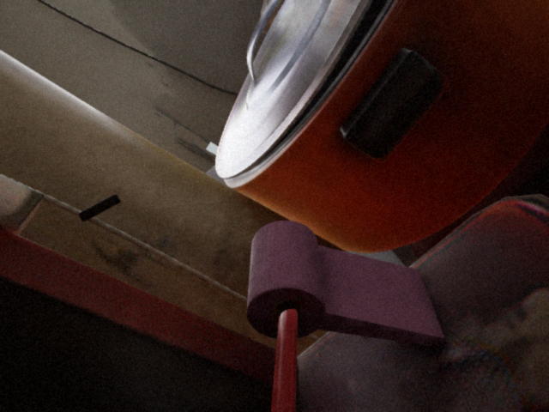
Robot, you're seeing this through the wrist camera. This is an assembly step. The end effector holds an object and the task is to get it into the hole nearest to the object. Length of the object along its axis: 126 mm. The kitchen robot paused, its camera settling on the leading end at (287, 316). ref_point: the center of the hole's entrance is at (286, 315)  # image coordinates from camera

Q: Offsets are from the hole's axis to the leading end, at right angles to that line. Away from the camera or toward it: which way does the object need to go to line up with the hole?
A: away
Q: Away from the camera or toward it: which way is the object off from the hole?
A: toward
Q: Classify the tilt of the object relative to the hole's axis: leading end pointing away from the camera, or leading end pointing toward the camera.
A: Toward
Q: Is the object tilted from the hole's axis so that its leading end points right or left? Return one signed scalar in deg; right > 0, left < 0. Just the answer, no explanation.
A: 4
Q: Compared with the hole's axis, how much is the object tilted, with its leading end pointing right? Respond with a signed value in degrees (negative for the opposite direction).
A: 4
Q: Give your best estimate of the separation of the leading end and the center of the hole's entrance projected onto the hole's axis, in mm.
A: 9.5 mm
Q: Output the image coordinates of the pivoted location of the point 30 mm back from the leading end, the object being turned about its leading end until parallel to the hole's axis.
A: (289, 387)
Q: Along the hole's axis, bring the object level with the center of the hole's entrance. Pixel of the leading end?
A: (287, 298)
